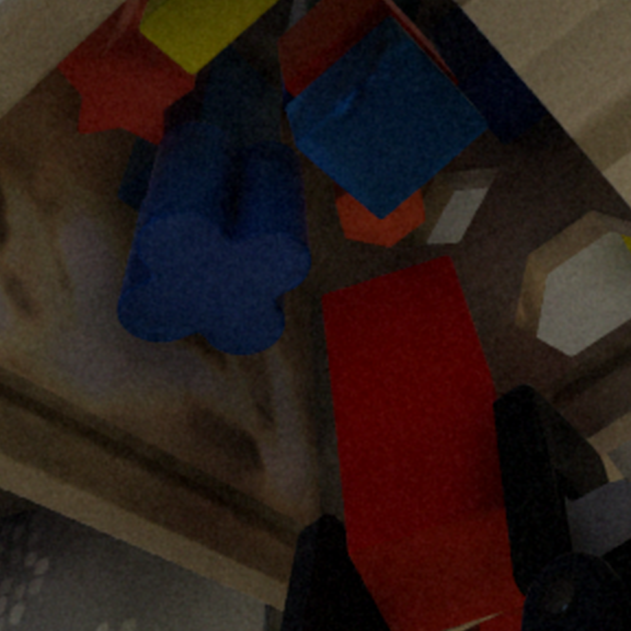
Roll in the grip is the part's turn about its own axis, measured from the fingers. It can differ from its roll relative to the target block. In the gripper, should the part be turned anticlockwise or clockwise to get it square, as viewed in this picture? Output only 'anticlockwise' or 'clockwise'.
anticlockwise

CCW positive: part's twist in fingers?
-25°

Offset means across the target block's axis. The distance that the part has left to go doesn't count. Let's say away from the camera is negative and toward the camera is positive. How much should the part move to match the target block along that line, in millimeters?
-7.9 mm

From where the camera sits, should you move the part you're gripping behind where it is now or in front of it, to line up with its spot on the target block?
Behind
